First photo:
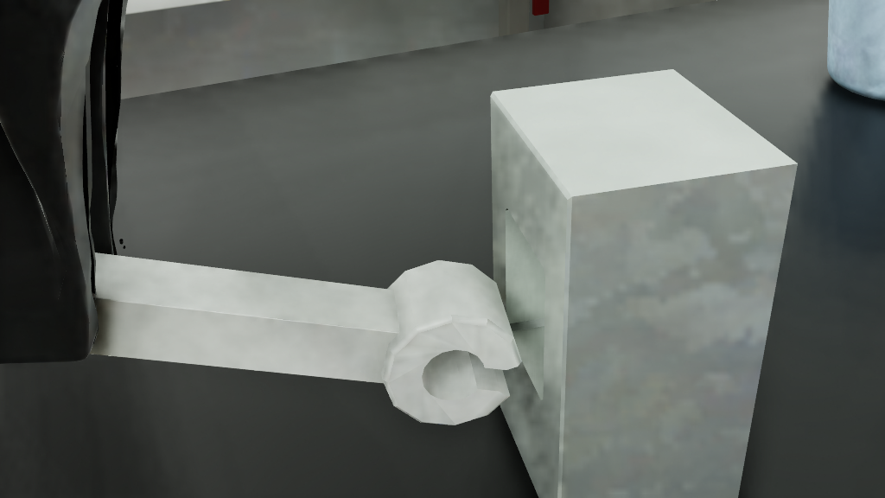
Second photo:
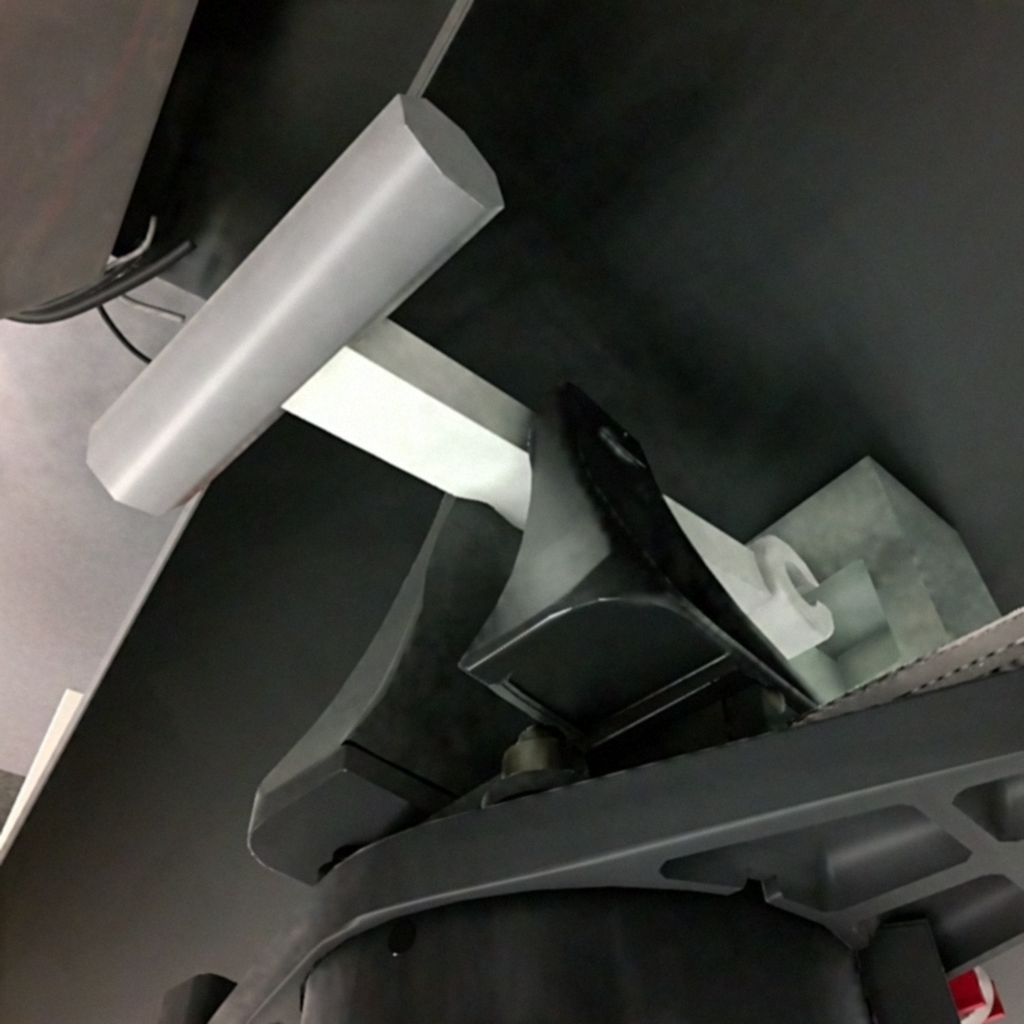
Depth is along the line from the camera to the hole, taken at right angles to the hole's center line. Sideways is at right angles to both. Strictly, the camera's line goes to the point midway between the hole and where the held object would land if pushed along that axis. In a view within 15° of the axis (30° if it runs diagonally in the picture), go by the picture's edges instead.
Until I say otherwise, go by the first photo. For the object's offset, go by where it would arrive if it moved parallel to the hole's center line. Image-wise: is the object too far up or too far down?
Too far down

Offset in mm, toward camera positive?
1.8 mm

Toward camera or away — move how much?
1.8 mm away from the camera.

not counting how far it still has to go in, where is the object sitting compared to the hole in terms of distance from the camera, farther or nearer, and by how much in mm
nearer, 1.8 mm

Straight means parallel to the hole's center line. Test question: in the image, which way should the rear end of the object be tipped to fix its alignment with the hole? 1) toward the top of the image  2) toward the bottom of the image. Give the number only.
2

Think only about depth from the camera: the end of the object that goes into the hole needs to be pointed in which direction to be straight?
Toward the camera
